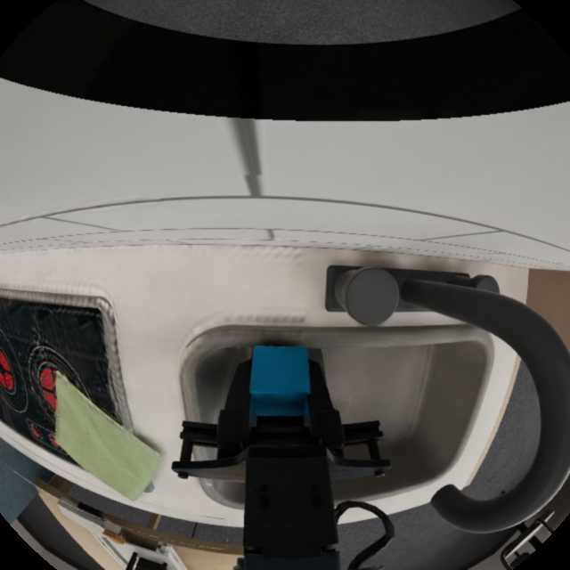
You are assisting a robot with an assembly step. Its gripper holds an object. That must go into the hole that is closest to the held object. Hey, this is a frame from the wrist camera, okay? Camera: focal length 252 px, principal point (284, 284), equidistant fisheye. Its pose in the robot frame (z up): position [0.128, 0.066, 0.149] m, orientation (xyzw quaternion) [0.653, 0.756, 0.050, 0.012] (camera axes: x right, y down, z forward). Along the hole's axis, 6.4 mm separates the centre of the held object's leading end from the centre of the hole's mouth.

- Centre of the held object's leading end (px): (278, 394)
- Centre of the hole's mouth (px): (289, 400)
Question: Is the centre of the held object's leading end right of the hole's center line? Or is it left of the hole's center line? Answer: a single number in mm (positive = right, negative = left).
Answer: -6.9
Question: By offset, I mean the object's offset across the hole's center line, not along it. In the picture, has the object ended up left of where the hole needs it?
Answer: Yes
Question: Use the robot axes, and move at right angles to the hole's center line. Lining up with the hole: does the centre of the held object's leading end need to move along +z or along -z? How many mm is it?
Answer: 0.3 mm +z
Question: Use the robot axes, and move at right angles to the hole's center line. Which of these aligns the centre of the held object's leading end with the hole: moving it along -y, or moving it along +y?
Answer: +y
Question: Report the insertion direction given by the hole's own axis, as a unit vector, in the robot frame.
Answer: [0.89, 0.08, -0.45]
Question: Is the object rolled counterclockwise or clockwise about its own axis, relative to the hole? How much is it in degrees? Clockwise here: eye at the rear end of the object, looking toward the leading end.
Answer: 1° counterclockwise
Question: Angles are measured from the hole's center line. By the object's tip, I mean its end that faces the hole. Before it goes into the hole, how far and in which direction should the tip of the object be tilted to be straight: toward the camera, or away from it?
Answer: 6° toward the camera
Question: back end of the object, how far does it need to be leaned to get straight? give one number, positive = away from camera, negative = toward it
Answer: +6°
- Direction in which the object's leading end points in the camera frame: [-0.06, 0.79, 0.61]
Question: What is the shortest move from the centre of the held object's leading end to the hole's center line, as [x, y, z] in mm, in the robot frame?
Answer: [-0.5, 6.9, 0.3]
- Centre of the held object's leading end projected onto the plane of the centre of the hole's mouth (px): (278, 399)
